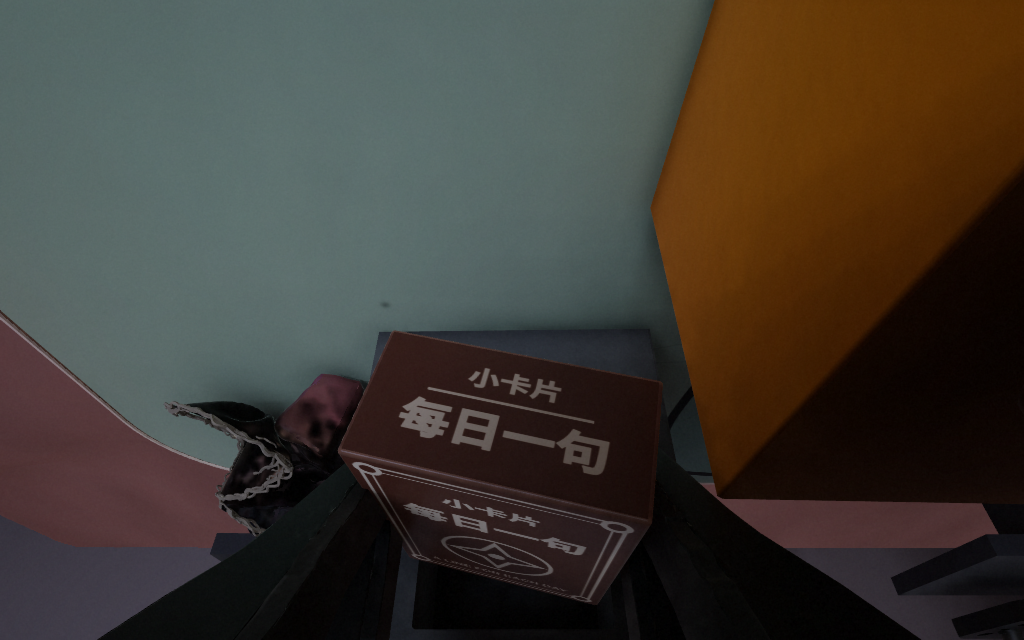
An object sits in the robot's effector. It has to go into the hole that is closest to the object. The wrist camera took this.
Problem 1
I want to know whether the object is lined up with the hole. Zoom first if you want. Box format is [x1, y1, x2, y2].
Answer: [370, 290, 720, 640]
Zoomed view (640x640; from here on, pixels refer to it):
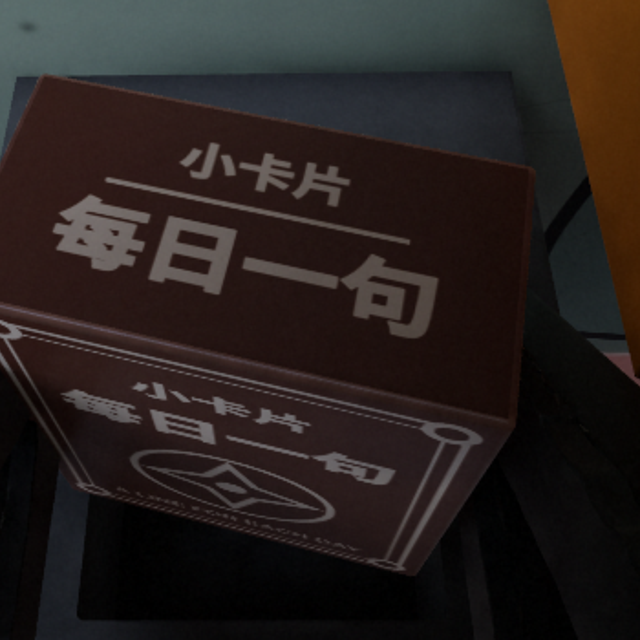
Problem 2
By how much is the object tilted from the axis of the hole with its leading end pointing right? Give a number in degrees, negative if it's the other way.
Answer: -1
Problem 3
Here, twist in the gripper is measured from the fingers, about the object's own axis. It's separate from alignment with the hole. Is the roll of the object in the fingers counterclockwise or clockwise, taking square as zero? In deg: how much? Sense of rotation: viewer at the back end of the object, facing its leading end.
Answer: 14° clockwise
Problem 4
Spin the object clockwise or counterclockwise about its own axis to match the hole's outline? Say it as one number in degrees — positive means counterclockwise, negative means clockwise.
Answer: 13
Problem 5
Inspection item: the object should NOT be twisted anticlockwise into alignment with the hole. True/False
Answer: False
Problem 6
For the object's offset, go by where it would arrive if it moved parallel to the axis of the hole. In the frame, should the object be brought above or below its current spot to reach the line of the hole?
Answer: Below
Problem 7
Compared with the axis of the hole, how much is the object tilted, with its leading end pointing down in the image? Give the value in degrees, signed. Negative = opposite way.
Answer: -2
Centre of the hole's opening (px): (261, 511)
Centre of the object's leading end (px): (259, 442)
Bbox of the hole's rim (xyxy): [75, 415, 448, 620]
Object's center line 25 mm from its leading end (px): (255, 369)
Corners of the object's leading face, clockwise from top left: (124, 324), (439, 397), (416, 579), (69, 489)
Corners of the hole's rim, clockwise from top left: (97, 416), (426, 415), (448, 620), (75, 620)
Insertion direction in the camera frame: [0.02, 0.63, 0.78]
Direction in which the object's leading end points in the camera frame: [0.01, 0.60, 0.80]
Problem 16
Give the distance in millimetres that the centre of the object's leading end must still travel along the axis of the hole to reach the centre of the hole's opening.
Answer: Can't tell exactly when looking along the axis: probably 5 to 19 mm. A look from the side would settle it.
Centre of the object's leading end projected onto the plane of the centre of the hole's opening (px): (261, 473)
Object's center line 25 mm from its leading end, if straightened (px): (252, 360)
